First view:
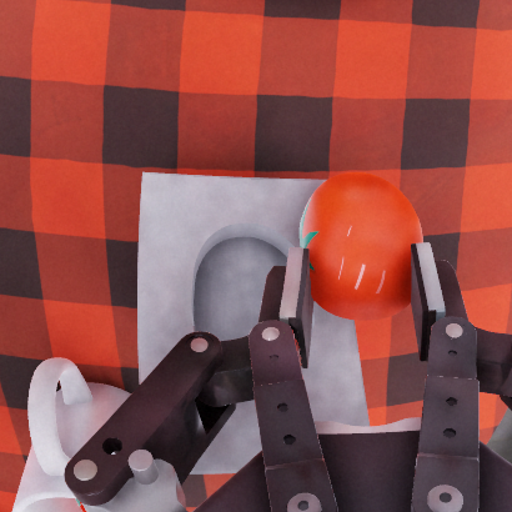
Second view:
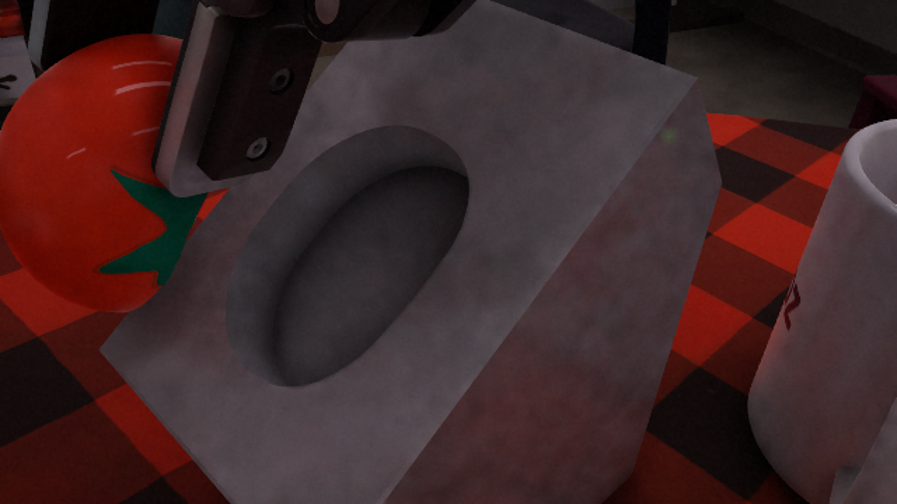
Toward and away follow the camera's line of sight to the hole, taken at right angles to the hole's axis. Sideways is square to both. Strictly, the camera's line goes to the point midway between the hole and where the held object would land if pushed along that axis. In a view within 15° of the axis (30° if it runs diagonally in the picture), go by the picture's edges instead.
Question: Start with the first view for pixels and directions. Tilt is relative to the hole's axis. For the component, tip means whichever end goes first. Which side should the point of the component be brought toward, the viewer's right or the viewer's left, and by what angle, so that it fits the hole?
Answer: The viewer's left, 5°

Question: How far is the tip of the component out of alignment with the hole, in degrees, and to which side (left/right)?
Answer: 5 degrees, right

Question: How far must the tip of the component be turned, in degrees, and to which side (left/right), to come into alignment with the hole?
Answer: 5 degrees, left

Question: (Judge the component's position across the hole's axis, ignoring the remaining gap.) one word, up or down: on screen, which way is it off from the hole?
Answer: up

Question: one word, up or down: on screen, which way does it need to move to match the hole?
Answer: down

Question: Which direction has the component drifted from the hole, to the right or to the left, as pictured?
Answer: It has drifted to the right.

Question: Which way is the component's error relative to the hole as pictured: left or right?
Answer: Right

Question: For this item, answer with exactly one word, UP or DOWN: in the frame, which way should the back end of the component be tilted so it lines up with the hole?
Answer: DOWN
